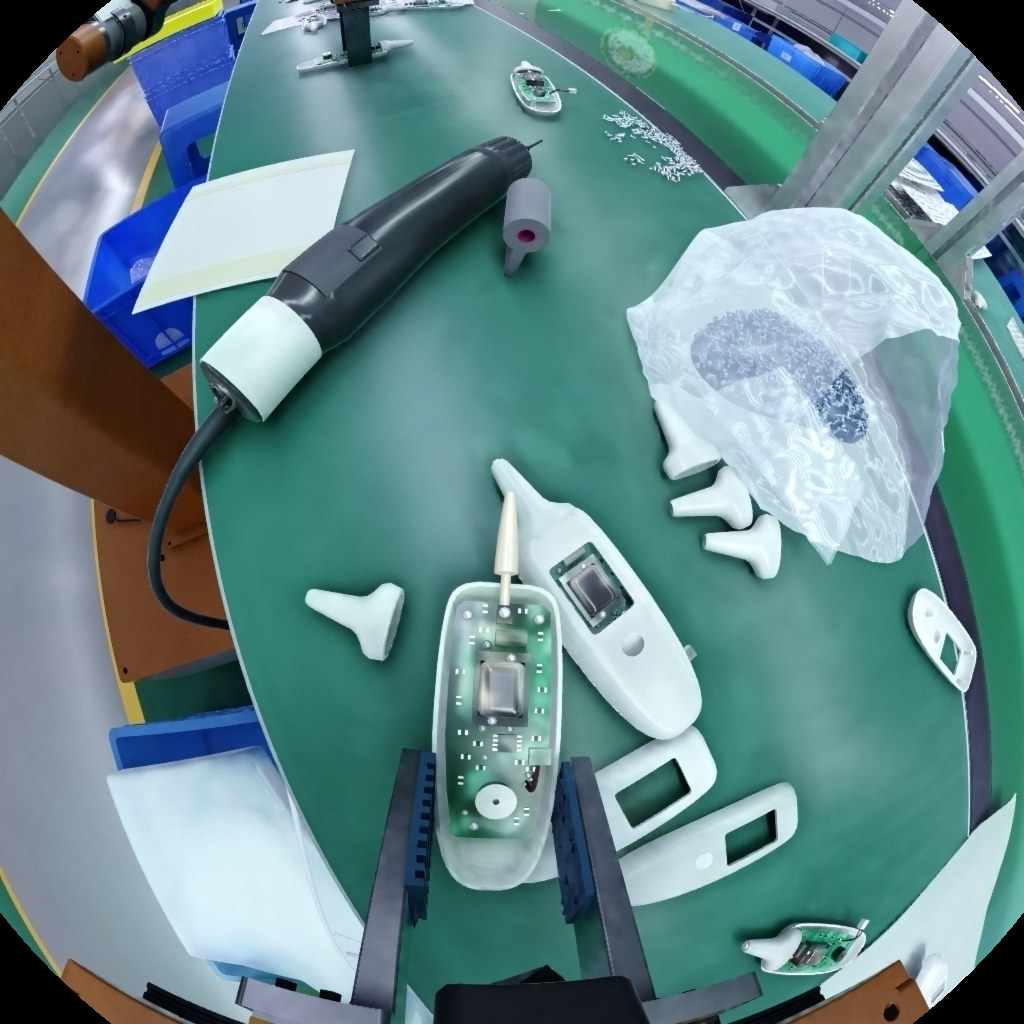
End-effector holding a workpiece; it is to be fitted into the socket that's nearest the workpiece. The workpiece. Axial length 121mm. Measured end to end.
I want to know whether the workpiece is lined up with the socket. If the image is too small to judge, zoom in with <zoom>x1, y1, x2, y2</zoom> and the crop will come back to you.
<zoom>230, 80, 740, 590</zoom>
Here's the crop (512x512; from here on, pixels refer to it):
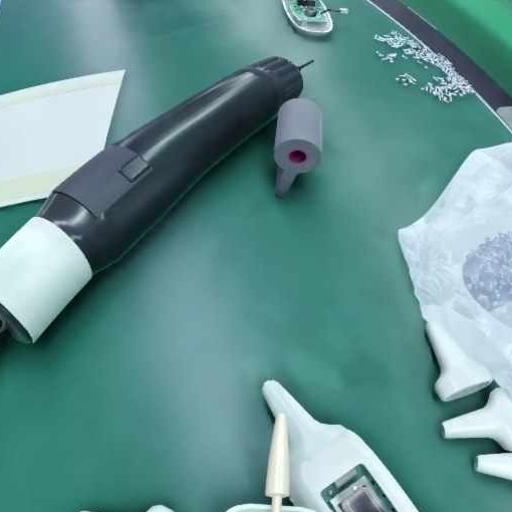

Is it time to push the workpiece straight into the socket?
Not yet. Swing the workpiece's back end 4.5 deg farther from the camera, pivoting on its leading end. Move the workpiece 3.6 mm farther from the camera. Then slide it straight in.
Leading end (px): (281, 414)
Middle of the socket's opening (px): (297, 156)
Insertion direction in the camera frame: [0.05, -0.97, 0.25]
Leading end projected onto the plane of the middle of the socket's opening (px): (297, 150)
